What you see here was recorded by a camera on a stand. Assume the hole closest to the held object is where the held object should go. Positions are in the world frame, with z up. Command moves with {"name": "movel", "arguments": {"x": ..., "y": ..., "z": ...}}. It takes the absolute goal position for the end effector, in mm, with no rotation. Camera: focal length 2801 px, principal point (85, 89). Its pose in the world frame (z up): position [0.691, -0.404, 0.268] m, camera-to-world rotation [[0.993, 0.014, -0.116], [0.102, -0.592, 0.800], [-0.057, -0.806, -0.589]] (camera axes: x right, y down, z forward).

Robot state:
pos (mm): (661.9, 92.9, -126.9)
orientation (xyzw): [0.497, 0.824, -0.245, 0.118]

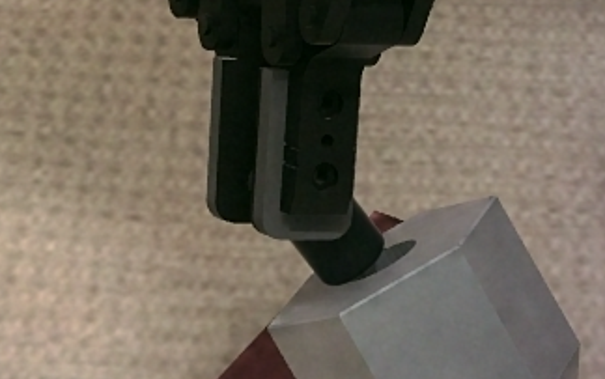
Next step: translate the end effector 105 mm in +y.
{"name": "movel", "arguments": {"x": 661.9, "y": 197.9, "z": -126.9}}
